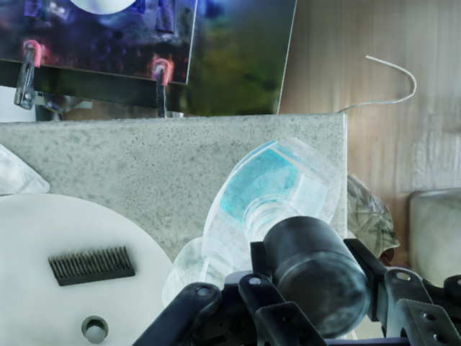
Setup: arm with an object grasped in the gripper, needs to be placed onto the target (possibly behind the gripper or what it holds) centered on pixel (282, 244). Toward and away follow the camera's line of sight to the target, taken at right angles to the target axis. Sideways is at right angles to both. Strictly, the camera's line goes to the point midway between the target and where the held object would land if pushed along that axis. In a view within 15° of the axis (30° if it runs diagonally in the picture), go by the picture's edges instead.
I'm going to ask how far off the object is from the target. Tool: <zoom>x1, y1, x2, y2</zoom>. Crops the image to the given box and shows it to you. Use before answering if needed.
<zoom>220, 180, 370, 330</zoom>
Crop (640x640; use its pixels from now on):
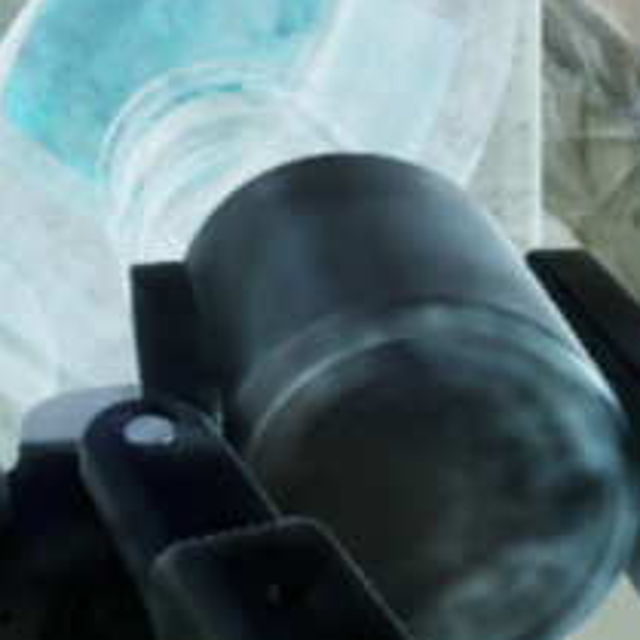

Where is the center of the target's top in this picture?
x=266, y=273

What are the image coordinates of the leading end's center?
x=345, y=311

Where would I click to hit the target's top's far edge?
x=322, y=393

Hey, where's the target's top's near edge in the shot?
x=208, y=151

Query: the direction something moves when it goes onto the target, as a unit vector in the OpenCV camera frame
[0.03, -0.09, 1.00]

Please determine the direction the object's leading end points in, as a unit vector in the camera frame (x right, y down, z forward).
[0.03, -0.19, 0.98]

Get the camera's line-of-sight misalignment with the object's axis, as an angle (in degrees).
27°

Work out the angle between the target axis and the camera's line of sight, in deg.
19°

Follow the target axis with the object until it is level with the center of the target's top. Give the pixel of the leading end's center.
x=336, y=294

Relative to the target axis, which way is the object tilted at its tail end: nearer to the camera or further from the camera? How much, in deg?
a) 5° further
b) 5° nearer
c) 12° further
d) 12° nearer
a

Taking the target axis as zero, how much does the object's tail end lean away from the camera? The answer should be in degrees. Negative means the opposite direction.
5

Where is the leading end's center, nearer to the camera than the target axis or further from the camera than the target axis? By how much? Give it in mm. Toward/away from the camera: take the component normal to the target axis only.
further, 6.3 mm

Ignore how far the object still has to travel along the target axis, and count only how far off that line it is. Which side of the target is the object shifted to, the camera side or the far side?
The far side, 6.3 mm.

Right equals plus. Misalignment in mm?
7.0 mm

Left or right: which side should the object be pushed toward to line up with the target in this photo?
left
